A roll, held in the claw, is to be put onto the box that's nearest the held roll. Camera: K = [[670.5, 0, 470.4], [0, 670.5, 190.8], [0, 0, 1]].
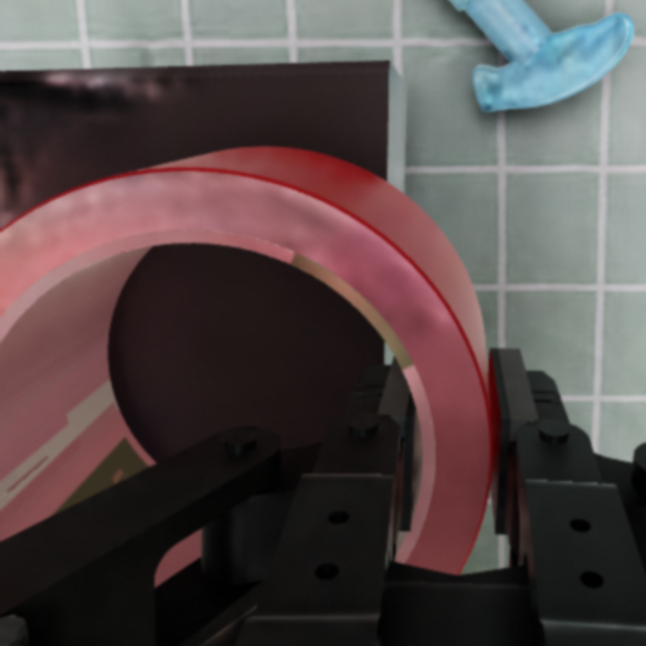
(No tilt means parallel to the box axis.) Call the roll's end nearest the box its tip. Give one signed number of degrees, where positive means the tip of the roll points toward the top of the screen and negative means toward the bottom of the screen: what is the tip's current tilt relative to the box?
-2
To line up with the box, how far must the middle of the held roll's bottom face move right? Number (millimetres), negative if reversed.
-21.4
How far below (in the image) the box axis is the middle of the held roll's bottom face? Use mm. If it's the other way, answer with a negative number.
14.7
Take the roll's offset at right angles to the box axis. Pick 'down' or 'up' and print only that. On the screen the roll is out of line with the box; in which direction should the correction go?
up
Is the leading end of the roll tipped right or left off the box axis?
left
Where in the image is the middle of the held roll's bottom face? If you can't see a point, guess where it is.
[272, 360]
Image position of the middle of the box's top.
[188, 297]
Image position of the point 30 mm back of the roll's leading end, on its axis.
[233, 422]
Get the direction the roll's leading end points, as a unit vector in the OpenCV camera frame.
[-0.03, -0.16, 0.99]
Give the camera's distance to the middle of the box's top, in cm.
18.3 cm
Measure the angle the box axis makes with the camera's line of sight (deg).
31°
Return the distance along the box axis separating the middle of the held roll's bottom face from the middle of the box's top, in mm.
4.6 mm
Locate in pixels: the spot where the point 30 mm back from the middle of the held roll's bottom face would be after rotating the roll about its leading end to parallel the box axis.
[226, 426]
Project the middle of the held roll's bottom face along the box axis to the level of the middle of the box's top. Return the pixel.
[277, 352]
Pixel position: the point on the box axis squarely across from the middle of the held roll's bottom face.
[180, 303]
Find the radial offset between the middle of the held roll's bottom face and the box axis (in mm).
26.0 mm
